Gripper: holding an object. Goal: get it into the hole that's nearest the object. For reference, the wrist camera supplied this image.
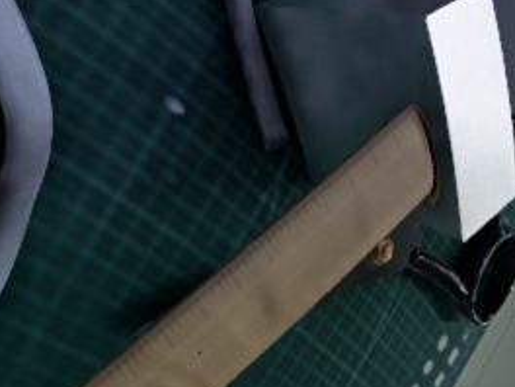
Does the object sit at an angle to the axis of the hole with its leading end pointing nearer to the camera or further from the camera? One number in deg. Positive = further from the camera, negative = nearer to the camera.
0
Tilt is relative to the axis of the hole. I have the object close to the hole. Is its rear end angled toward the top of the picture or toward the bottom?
Bottom
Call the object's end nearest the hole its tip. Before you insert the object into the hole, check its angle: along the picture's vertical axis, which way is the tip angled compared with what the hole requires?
Up
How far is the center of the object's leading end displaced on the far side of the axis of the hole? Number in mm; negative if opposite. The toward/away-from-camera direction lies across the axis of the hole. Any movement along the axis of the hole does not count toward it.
-11.1
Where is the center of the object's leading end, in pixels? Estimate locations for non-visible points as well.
(424, 149)
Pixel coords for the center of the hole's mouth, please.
(429, 157)
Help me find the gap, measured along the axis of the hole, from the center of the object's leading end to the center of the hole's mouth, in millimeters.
10.1 mm
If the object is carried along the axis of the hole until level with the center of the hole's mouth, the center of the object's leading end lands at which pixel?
(444, 134)
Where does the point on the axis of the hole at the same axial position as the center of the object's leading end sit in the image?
(409, 172)
